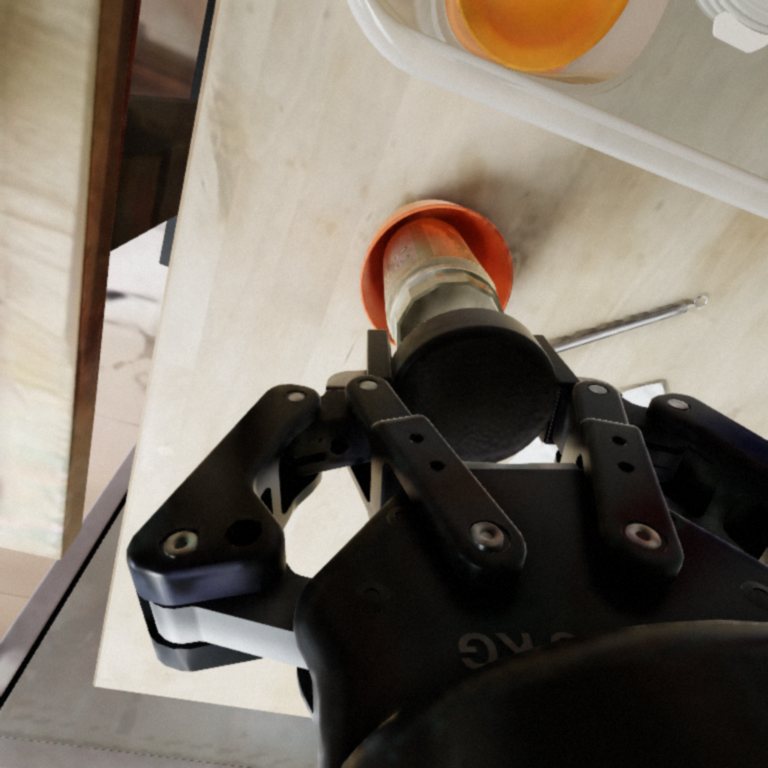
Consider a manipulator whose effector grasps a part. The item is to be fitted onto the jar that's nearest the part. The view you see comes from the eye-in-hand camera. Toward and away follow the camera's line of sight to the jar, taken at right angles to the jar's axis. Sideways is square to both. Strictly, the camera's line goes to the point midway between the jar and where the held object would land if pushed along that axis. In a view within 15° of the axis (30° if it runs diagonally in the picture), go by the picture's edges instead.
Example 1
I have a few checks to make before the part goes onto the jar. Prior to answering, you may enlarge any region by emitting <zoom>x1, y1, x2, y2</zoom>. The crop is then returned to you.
<zoom>300, 250, 540, 490</zoom>
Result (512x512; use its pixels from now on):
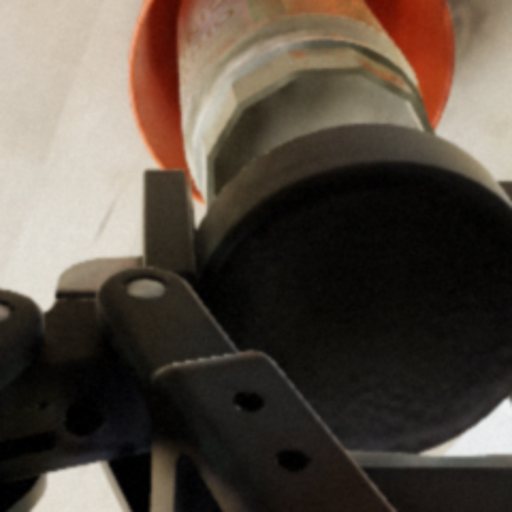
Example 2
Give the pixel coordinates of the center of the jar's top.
(323, 181)
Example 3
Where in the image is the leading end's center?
(350, 276)
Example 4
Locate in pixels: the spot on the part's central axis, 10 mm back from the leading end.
(363, 311)
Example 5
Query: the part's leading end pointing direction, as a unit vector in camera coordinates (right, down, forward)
[-0.03, -0.50, 0.86]
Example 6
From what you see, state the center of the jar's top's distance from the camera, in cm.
18.2 cm
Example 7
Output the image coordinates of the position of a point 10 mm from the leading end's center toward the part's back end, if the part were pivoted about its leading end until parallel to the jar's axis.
(364, 311)
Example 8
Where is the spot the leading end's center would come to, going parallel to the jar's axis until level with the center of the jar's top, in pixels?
(312, 177)
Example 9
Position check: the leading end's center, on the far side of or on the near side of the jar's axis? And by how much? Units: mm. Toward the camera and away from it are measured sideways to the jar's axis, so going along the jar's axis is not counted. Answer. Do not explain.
1.5 mm to the near side
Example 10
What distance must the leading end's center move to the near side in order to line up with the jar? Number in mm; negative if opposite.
-1.5
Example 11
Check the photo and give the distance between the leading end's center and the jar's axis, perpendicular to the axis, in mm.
2.1
